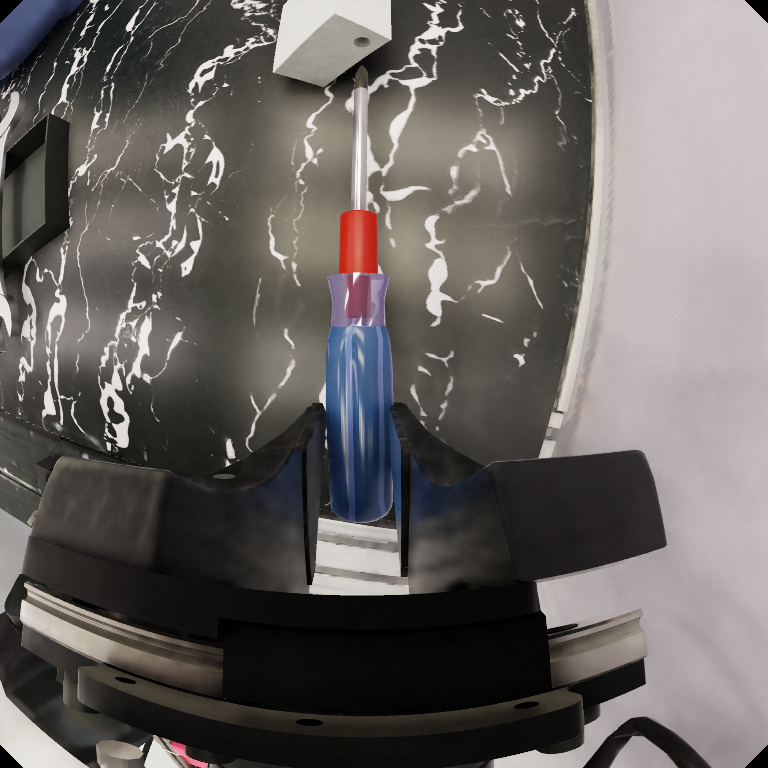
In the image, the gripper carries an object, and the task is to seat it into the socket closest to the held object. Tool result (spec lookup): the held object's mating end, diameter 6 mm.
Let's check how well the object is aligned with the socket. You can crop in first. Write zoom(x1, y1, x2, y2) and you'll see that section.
zoom(310, 0, 430, 120)
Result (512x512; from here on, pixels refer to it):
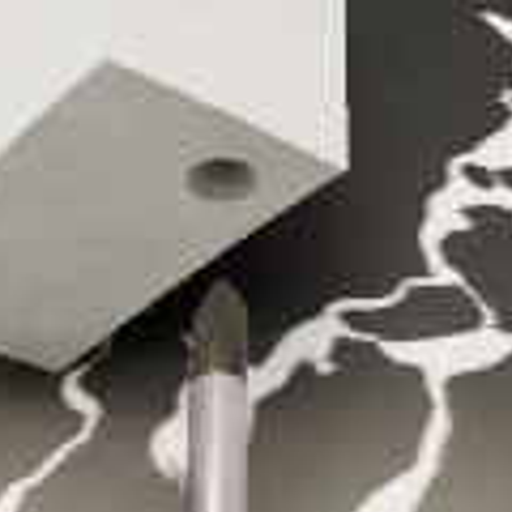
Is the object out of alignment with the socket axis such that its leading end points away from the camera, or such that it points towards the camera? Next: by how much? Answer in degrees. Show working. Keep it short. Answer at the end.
Leading end at (221, 282)
20 mm back along its center line: (216, 417)
If it were straight, that would be at (218, 422)
The difference has a component of 4.6 px towards the camera
At about 4.85 px/mm, that's 4.6 / 4.85 = 0.9 mm
Its rear end leans asin(0.9 / 20) = 3° that way, so its leading end points away from the camera
So: 3° away
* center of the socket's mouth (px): (222, 180)
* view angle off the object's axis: 49°
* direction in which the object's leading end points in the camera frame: [0.00, -0.99, -0.16]
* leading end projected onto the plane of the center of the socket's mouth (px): (223, 166)
